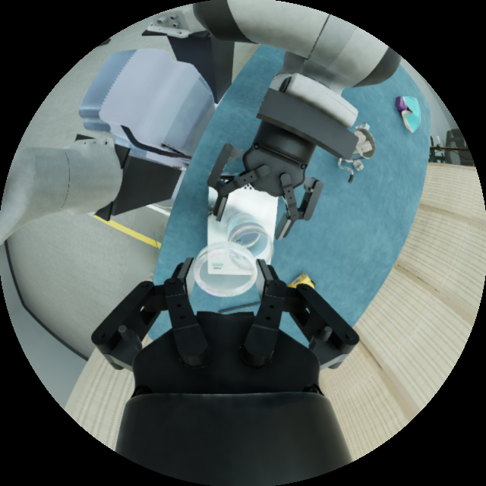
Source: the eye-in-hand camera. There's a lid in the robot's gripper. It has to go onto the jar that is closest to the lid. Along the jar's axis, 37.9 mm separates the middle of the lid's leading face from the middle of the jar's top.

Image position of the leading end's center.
(225, 268)
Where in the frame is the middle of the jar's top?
(252, 253)
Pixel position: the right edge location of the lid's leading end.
(255, 263)
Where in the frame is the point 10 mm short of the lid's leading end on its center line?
(225, 275)
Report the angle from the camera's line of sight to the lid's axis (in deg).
38 deg
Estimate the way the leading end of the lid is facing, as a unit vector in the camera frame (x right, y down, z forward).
[-0.07, -0.49, 0.87]
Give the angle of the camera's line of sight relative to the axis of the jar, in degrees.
24 deg
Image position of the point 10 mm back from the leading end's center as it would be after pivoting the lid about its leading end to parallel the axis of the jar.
(225, 273)
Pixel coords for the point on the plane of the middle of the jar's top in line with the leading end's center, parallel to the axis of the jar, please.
(225, 252)
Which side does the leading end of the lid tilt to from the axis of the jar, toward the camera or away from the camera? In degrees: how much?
toward, 10 deg
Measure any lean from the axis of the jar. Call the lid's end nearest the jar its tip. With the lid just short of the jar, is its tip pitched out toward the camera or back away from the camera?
Out toward the camera
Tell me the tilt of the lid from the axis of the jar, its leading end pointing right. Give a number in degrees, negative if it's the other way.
+3
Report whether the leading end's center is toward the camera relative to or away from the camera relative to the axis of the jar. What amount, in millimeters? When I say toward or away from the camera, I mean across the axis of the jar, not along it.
toward, 6.4 mm
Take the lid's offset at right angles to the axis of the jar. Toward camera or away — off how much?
6.4 mm toward the camera.
